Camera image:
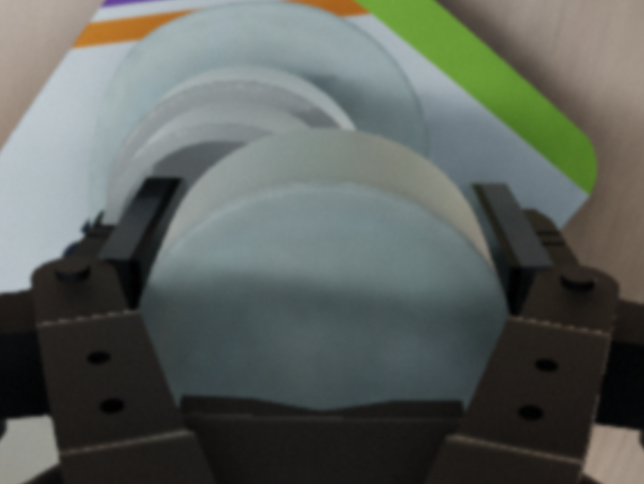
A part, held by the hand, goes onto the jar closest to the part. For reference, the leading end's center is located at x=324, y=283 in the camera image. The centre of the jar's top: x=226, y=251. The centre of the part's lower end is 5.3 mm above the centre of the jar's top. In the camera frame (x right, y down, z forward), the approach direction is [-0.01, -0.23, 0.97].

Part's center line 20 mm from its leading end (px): x=323, y=349
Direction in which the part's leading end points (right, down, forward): [-0.01, -0.32, 0.95]
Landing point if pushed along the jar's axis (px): x=325, y=271

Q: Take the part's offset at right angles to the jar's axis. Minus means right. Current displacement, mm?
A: -17 mm

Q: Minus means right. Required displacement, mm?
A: 17 mm

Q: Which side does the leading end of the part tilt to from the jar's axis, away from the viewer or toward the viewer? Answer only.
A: Toward

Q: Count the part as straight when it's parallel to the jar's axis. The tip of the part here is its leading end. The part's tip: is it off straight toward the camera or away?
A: Toward, by 5°.
